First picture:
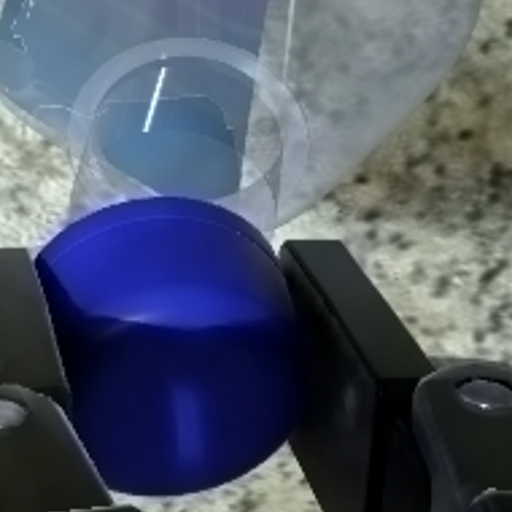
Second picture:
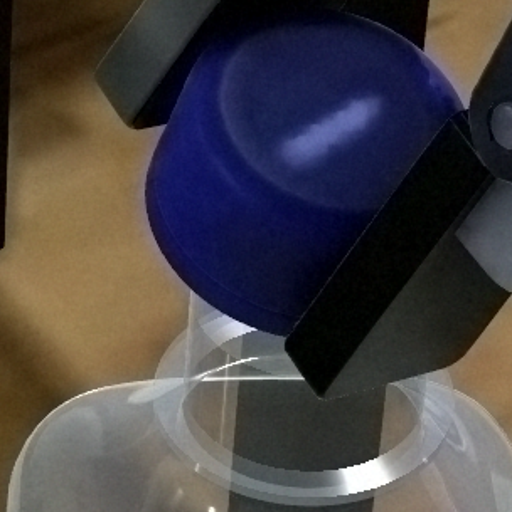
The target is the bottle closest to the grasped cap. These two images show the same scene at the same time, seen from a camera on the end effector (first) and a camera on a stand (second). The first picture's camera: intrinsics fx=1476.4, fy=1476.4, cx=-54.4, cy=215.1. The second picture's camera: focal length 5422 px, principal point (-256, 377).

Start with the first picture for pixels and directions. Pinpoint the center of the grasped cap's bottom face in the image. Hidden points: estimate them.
(149, 301)

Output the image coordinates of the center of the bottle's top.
(169, 215)

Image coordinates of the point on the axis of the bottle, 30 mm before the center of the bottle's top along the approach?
(137, 391)

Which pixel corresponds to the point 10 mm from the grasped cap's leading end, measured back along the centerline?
(162, 359)

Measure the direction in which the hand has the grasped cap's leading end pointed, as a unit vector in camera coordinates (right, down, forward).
[-0.04, -0.59, 0.80]

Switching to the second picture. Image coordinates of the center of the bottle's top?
(312, 294)

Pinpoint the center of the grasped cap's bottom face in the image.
(290, 217)

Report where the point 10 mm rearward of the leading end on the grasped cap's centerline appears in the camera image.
(315, 161)

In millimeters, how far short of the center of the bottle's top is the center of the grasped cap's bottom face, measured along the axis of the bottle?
12 mm

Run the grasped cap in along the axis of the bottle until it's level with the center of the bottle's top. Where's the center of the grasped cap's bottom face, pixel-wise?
(282, 302)

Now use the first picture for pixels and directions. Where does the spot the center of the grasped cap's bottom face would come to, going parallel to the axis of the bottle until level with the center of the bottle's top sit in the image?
(161, 235)

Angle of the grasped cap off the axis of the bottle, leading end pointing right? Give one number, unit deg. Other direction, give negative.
-15

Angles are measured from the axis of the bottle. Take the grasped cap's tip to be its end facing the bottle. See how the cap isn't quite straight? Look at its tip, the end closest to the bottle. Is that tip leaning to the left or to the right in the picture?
Left

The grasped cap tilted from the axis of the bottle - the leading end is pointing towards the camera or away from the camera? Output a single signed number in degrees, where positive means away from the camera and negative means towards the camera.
4

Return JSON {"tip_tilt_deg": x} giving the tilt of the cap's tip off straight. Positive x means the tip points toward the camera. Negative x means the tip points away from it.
{"tip_tilt_deg": -4}

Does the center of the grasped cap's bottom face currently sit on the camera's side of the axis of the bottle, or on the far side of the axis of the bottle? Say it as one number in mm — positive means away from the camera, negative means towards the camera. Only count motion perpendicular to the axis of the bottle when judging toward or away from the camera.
3

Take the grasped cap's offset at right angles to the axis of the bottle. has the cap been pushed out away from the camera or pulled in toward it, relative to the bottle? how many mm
pushed out away from the camera, 3 mm

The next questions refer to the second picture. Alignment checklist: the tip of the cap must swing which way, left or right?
right

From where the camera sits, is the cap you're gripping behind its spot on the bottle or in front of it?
In front

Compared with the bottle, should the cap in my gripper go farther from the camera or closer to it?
It should go farther from the camera.
